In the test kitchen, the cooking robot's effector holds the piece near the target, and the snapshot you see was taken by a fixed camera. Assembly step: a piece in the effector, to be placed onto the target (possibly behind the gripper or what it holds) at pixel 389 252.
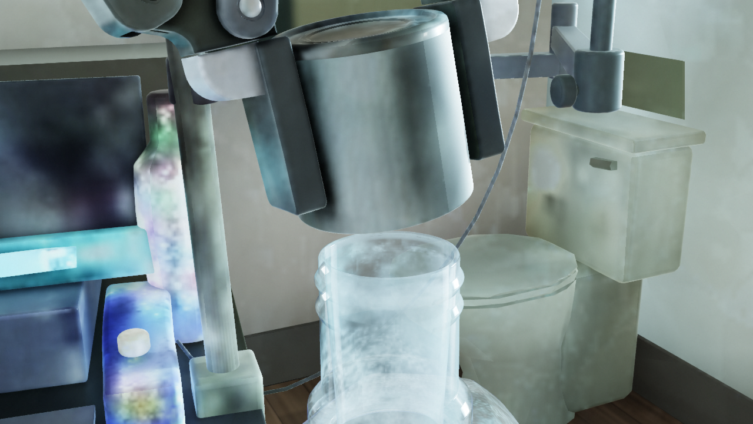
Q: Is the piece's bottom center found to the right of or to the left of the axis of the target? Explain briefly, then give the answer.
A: Bottom at (385, 199), target at (389, 252)
Gap along the axis ≈ 12.8 mm
Pushed straight on, it lands at (385, 248)
Its miss has a component of 3.8 px to the left
Scale that way ≈ 4.07 px/mm
Offset = 3.8 / 4.07 = 0.9 mm
So: Left

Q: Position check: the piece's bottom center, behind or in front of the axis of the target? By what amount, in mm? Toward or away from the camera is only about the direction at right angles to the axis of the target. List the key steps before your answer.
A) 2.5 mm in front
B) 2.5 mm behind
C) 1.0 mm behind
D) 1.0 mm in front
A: Bottom at (385, 199), target at (389, 252)
Gap along the axis ≈ 12.8 mm
Pushed straight on, it lands at (385, 248)
Its miss has a component of 3.6 px away from the viewer
Scale that way ≈ 1.43 px/mm
Offset = 3.6 / 1.43 = 2.5 mm
So: B

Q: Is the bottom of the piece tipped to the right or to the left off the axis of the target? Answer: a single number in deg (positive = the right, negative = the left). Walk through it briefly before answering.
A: Bottom at (385, 199)
30 mm back along its center line: (365, 77)
If it were straight, that would be at (384, 74)
The difference has a component of 18.5 px to the left
At about 4.34 px/mm, that's 18.5 / 4.34 = 4.3 mm
Its rear end leans asin(4.3 / 30) = 8° that way, so its bottom points to the right
So: 8

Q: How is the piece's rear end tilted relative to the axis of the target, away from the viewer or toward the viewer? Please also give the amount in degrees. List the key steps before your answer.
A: If it were straight, the piece would be seen about 73° from end-on
It's seen about 70° from end-on
Its rear end leans 73 - 70 = 3° toward the viewer, so its bottom points away from the viewer
So: Toward, 3°

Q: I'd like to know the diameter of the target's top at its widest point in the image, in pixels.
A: 143 px

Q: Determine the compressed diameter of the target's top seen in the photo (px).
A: 50 px

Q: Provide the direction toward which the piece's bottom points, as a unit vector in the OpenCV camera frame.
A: [0.15, 0.92, 0.36]

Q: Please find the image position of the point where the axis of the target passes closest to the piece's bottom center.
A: (388, 202)
